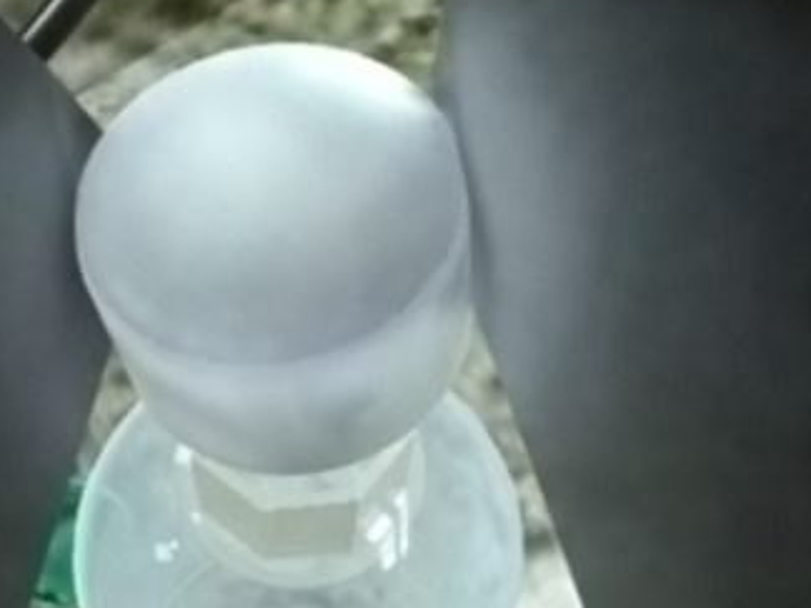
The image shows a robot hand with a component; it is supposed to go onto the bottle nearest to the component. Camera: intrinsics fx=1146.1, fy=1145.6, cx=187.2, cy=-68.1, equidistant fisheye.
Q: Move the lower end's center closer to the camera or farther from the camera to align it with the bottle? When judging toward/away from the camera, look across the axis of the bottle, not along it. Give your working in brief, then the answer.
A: Lower end at (295, 315), bottle at (298, 403)
Gap along the axis ≈ 20.6 mm
Pushed straight on, it lands at (296, 417)
Its miss has a component of 14.3 px closer to the camera
Scale that way ≈ 9.07 px/mm
Offset = 14.3 / 9.07 = 1.6 mm
Answer: Farther
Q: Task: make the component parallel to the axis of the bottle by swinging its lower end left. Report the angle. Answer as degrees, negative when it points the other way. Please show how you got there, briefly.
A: Lower end at (295, 315)
10 mm back along its center line: (281, 252)
If it were straight, that would be at (295, 250)
The difference has a component of 14.0 px left
At about 13.28 px/mm, that's 14.0 / 13.28 = 1.1 mm
Its upper end leans asin(1.1 / 10) = 6° that way, so its lower end points right
Answer: 6
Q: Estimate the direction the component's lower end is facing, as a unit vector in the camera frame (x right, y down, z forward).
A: [0.19, 0.74, 0.65]
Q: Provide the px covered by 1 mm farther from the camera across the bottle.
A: 9.0
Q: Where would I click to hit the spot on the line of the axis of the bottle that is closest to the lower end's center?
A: (298, 298)
